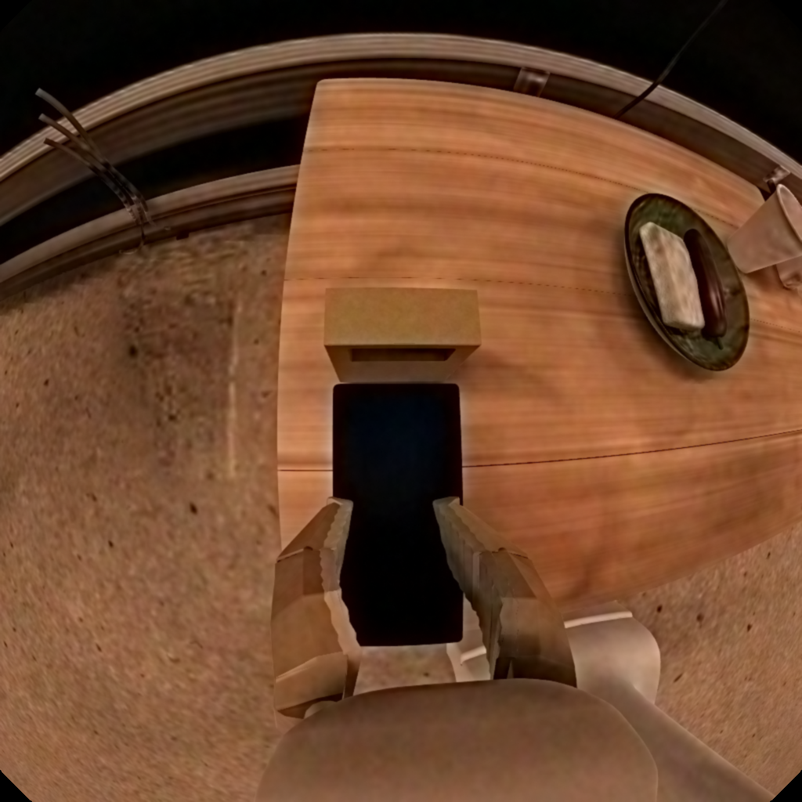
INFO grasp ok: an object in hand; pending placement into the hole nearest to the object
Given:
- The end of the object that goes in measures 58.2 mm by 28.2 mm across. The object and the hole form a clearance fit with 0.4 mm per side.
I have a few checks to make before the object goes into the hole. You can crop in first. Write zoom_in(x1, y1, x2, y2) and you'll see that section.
zoom_in(100, 220, 600, 720)
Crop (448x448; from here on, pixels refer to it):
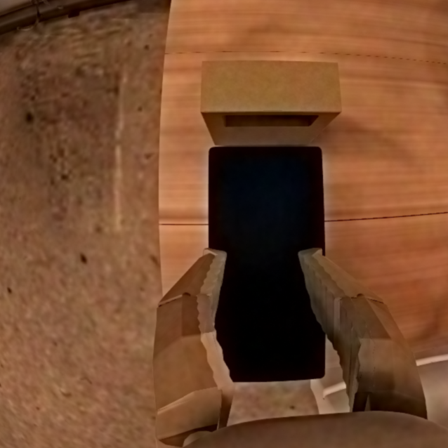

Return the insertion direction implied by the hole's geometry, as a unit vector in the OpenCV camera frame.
[-0.02, -0.99, 0.13]

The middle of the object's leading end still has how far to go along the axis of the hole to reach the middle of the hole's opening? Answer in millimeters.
23.8 mm

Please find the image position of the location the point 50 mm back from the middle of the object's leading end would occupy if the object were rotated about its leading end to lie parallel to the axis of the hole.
x=266, y=243

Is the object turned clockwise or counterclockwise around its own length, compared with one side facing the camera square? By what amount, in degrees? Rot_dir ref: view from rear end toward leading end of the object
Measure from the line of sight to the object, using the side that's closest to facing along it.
clockwise, 3°

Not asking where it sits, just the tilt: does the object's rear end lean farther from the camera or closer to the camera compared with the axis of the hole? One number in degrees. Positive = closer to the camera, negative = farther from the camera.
0

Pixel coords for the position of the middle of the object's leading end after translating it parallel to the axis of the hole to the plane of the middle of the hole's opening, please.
x=263, y=107

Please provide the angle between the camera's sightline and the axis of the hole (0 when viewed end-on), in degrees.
75°

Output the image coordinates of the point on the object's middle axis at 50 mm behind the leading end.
x=265, y=243

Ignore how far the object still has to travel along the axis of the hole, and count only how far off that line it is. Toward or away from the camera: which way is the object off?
Toward the camera

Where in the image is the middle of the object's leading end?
x=264, y=150

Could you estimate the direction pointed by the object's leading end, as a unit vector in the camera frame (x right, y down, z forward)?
[-0.02, -0.99, 0.14]

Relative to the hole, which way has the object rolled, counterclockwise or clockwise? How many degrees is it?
counterclockwise, 1°

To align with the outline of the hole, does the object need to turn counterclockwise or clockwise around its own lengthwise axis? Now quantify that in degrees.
clockwise, 1°

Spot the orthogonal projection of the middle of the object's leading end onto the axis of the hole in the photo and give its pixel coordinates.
x=270, y=157

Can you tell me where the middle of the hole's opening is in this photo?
x=269, y=121

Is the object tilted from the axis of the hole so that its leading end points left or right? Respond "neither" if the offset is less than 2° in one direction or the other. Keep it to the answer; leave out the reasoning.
neither
